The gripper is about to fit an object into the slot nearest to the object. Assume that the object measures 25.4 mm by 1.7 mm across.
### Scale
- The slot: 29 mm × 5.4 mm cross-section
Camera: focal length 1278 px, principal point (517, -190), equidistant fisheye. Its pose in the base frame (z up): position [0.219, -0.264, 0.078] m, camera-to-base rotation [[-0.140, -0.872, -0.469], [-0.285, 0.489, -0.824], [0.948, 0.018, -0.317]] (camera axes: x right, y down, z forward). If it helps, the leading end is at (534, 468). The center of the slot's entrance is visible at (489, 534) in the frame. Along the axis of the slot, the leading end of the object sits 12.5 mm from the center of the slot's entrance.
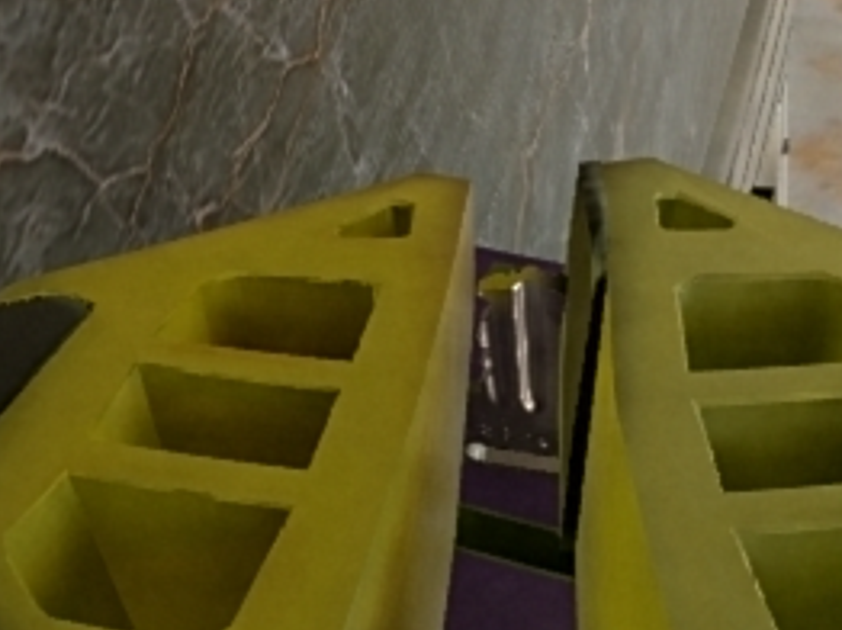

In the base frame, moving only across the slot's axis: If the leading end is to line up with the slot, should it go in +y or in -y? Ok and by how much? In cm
+y, 0.26 cm
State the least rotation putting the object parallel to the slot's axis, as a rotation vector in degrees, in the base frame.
[1, 11, -16]
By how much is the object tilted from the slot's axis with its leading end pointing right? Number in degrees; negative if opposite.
-2
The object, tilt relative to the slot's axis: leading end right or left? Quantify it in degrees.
Left, 2°
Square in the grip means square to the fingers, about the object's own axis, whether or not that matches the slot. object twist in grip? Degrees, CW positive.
+9°
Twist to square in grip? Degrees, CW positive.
-9°
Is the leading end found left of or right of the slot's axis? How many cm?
Right, 0.67 cm
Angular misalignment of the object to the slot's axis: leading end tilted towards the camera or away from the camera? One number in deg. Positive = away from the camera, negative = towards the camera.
19
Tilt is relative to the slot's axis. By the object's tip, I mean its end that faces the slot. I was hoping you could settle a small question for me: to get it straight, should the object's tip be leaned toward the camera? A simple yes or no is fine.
Yes
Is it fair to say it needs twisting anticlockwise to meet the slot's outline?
No
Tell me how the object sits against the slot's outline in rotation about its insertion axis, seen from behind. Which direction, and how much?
Counterclockwise, 11 degrees
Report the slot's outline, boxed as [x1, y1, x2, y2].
[370, 485, 614, 583]
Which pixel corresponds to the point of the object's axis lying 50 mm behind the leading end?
(528, 281)
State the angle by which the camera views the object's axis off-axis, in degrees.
17°
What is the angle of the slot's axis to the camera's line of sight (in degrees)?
33°
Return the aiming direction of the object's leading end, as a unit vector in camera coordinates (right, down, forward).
[0.02, 0.72, 0.69]
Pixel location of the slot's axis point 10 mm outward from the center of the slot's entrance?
(476, 489)
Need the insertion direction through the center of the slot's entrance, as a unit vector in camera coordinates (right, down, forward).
[0.13, 0.89, 0.43]
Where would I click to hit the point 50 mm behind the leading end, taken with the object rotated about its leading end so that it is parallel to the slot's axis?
(464, 132)
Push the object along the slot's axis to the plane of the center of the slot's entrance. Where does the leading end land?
(546, 525)
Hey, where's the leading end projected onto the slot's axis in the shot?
(473, 477)
